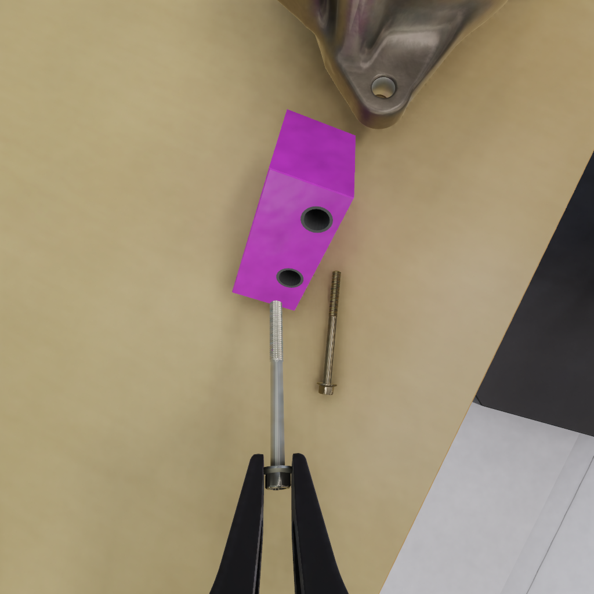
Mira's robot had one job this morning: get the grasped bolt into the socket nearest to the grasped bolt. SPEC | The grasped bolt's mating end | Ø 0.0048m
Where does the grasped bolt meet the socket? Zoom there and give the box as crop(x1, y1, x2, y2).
crop(190, 200, 380, 390)
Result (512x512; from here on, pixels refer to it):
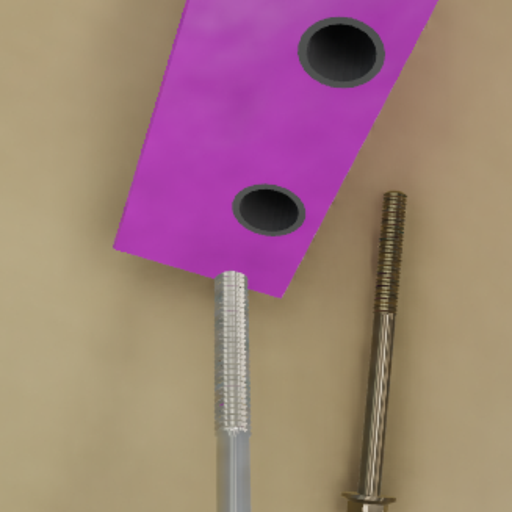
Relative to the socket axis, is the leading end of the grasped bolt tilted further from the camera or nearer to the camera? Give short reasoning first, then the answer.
If it were straight, the grasped bolt would be seen about 50° from end-on
It's seen about 57° from end-on
Its rear end leans 57 - 50 = 7° further from the camera, so its leading end points nearer to the camera
So: Nearer
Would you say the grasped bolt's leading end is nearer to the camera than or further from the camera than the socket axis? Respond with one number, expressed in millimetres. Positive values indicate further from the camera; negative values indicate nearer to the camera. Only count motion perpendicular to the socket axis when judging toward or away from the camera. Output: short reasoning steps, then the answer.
Leading end at (231, 276), socket at (268, 210)
Gap along the axis ≈ 17.6 mm
Pushed straight in, it lands at (248, 189)
Its miss has a component of 17.4 px nearer to the camera
Scale that way ≈ 4.55 px/mm
Offset = 17.4 / 4.55 = 3.8 mm
So: -3.8
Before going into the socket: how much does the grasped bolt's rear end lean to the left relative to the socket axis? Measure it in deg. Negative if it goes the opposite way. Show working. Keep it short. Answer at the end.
Leading end at (231, 276)
30 mm back along its center line: (233, 478)
If it were straight, that would be at (194, 462)
The difference has a component of 41.5 px to the right
At about 8.12 px/mm, that's 41.5 / 8.12 = 5.1 mm
Its rear end leans asin(5.1 / 30) = 10° that way, so its leading end points to the left
So: -10
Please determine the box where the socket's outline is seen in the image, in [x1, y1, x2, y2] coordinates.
[239, 189, 298, 231]
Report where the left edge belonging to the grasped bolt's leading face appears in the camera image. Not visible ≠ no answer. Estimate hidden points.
(214, 275)
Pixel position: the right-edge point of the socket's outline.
(298, 216)
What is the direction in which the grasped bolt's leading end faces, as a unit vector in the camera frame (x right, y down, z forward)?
[-0.04, -0.83, 0.55]
